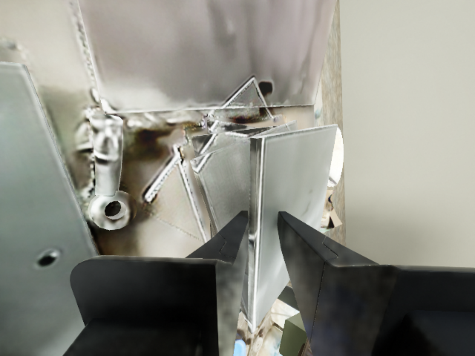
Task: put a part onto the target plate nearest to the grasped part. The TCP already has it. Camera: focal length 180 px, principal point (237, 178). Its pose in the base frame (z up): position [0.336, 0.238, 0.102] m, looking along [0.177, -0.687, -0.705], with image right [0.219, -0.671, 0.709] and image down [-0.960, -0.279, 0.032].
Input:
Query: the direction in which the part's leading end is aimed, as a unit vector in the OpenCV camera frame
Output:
[-0.75, -0.21, 0.63]

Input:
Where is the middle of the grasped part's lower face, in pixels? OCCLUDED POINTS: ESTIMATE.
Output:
(297, 210)

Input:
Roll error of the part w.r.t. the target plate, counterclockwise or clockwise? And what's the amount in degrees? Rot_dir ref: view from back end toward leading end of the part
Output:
clockwise, 7.8°

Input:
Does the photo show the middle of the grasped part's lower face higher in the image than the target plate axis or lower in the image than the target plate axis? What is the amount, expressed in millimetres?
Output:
lower, 0.2 mm

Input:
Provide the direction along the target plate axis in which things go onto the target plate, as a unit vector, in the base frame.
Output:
[0.00, 0.00, -1.00]

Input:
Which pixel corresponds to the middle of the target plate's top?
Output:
(276, 206)

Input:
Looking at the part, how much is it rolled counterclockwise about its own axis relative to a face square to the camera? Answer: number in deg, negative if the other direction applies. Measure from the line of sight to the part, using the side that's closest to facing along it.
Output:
29.9

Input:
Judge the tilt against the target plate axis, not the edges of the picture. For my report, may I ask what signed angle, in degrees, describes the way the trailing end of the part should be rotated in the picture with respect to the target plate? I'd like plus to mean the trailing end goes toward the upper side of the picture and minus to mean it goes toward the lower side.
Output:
+9.3°

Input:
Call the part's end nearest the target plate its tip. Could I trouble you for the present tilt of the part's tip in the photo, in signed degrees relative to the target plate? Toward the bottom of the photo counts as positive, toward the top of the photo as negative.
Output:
-9.3°

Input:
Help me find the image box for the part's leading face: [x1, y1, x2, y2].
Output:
[247, 124, 333, 330]

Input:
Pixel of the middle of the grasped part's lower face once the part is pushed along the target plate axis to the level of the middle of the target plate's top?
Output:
(276, 206)

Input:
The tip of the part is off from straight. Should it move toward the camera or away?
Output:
away

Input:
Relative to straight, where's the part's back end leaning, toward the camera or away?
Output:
It's leaning away from the camera.

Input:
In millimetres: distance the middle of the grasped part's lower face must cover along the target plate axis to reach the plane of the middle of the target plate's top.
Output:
18.5 mm

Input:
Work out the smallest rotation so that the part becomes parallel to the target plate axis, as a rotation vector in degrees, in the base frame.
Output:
[-8, 9, 0]

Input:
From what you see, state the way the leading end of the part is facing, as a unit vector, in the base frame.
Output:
[0.15, 0.13, -0.98]
